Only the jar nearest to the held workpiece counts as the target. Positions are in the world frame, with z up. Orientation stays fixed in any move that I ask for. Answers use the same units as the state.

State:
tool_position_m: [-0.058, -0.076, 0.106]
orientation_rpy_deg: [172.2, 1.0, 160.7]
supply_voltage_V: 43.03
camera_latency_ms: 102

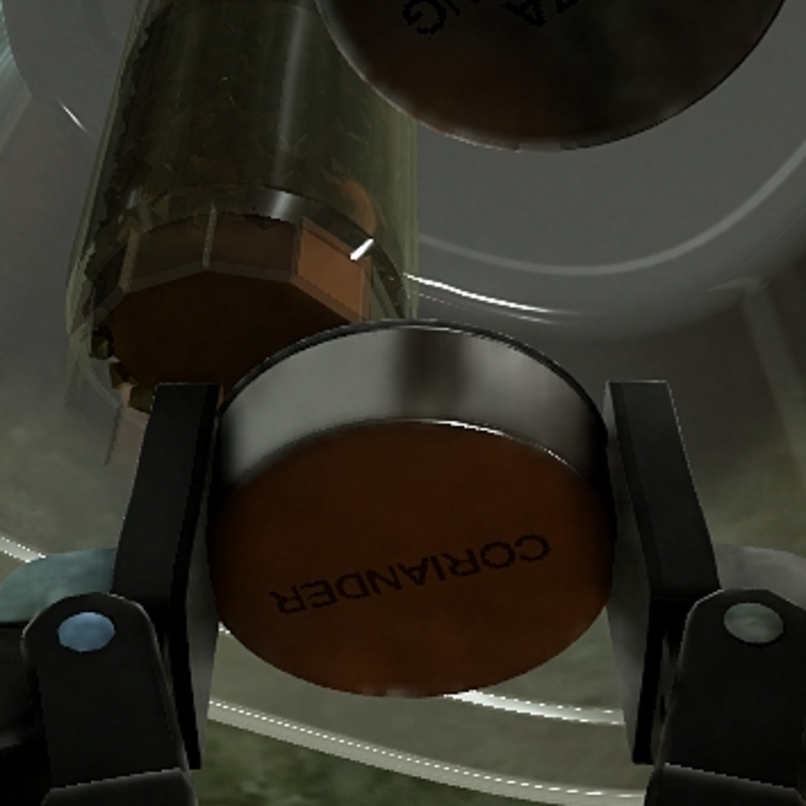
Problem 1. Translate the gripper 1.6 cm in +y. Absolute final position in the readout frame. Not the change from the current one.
[-0.058, -0.060, 0.106]

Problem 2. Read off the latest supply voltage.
43.03 V
